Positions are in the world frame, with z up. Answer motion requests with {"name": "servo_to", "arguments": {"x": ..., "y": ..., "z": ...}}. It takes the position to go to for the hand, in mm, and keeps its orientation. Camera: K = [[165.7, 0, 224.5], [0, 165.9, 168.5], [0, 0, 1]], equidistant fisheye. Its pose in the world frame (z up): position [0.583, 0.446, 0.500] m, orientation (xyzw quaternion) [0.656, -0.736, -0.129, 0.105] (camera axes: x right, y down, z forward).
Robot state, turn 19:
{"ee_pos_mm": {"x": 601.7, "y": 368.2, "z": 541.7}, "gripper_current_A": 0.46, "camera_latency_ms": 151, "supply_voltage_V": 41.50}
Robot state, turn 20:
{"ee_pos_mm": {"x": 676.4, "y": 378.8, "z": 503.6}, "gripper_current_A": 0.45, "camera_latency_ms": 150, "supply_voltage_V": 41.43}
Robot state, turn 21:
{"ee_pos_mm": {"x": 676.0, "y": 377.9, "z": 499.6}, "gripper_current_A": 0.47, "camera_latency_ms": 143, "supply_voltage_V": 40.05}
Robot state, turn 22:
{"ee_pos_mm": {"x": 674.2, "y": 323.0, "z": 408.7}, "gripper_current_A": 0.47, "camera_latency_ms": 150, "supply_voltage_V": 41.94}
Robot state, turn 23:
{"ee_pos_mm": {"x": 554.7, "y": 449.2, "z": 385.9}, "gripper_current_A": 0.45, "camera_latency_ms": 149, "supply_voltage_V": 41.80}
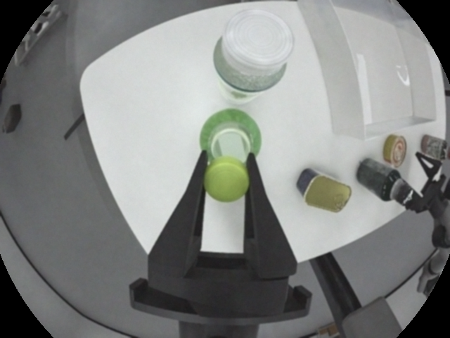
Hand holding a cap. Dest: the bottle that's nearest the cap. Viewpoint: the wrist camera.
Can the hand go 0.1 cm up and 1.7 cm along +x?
{"name": "servo_to", "arguments": {"x": 571.7, "y": 449.2, "z": 386.9}}
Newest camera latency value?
149 ms
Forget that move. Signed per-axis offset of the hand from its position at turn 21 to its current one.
{"x": -121.3, "y": 71.3, "z": -113.7}
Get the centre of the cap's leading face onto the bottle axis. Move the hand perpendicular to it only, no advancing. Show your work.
Now at {"x": 554.7, "y": 449.2, "z": 385.9}
Move by {"x": 16.0, "y": -4.8, "z": 0.0}
x: 554.7 + 16.0 = 570.7
y: 449.2 - 4.8 = 444.4
z: 385.9 + 0.0 = 385.9
So: {"name": "servo_to", "arguments": {"x": 570.7, "y": 444.4, "z": 385.9}}
